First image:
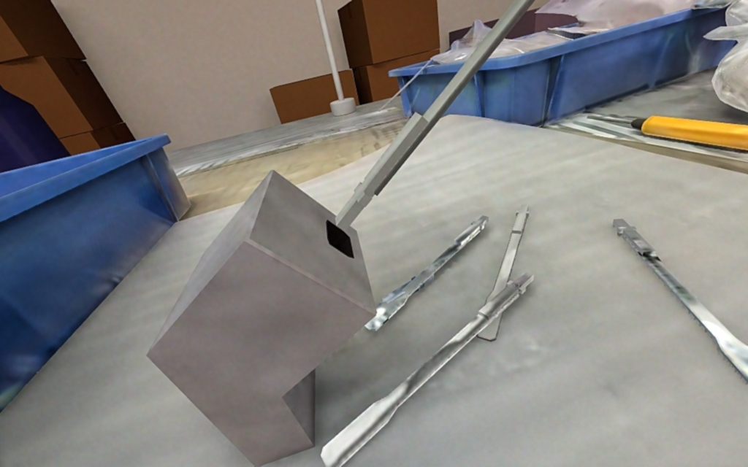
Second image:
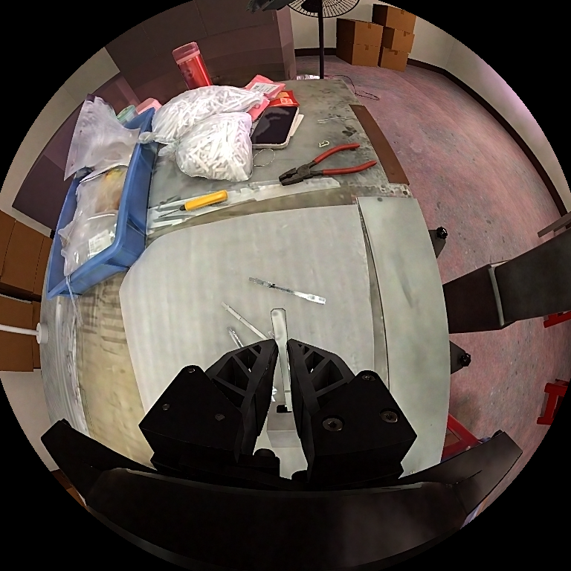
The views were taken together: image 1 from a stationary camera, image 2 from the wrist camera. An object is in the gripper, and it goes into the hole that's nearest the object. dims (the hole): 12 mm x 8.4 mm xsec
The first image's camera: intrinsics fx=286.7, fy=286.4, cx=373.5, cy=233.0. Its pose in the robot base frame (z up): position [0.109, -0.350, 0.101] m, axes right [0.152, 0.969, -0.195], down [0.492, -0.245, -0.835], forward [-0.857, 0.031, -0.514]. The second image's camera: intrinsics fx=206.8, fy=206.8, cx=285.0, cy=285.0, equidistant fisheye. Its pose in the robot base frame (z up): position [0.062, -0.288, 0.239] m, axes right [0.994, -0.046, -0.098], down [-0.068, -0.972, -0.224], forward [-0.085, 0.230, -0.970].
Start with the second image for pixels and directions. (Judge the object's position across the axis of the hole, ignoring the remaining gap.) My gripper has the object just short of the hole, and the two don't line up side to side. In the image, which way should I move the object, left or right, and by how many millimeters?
Left, 4.7 mm

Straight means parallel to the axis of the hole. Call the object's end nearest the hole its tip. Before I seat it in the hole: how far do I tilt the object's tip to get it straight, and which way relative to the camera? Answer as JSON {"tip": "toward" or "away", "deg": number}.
{"tip": "toward", "deg": 6}

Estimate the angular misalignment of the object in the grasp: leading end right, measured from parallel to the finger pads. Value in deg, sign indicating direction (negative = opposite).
5

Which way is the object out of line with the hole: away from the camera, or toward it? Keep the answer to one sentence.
It is out of line toward the camera.

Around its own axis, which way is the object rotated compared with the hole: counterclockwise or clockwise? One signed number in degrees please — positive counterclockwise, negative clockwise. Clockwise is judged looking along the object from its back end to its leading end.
2

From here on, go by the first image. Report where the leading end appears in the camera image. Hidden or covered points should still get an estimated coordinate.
(340, 224)

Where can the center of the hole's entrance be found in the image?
(339, 238)

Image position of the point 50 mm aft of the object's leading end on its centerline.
(490, 33)

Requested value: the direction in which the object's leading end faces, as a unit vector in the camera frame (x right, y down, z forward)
[-0.61, 0.72, 0.33]

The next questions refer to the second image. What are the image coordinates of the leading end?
(289, 409)

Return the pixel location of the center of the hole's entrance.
(284, 408)

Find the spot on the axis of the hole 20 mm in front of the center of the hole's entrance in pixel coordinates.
(281, 395)

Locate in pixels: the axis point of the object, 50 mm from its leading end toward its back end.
(285, 375)

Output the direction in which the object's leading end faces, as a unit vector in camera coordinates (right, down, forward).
[0.07, 0.89, 0.46]

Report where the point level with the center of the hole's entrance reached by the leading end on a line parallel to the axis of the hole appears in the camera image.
(290, 413)

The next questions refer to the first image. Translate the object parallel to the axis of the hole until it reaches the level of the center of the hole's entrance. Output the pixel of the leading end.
(325, 239)
